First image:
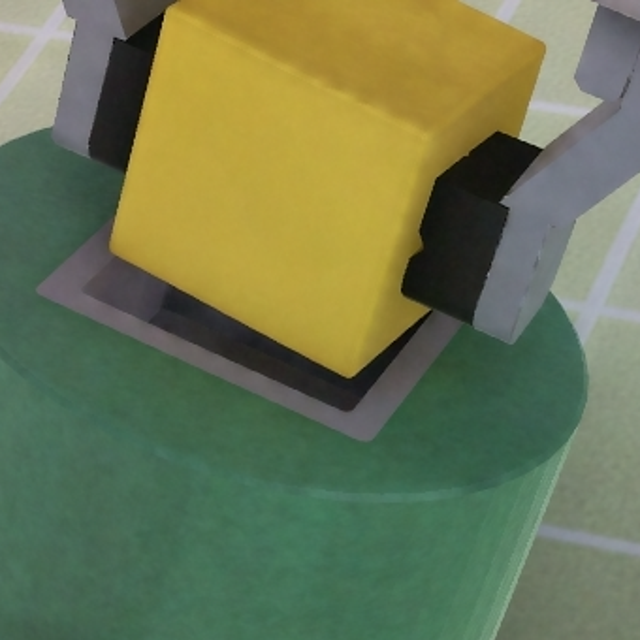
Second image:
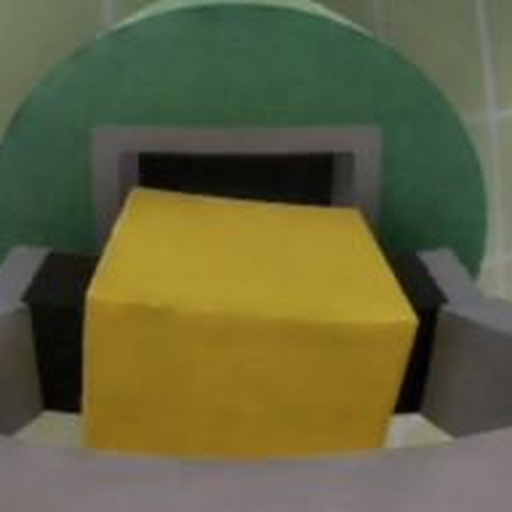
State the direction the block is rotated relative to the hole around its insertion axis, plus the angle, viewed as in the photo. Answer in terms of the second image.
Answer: clockwise, 6°
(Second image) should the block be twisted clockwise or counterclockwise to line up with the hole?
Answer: counterclockwise
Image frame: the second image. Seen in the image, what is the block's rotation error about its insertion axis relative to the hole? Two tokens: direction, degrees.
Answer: clockwise 6
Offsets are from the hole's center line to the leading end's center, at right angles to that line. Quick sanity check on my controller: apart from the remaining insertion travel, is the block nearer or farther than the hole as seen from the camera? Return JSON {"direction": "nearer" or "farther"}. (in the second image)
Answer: {"direction": "farther"}
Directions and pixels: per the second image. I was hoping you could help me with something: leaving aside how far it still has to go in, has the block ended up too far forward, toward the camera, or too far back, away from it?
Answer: back
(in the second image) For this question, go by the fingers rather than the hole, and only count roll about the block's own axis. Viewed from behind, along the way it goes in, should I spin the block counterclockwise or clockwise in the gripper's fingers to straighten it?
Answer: counterclockwise
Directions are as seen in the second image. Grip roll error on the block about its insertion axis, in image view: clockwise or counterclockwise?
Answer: clockwise
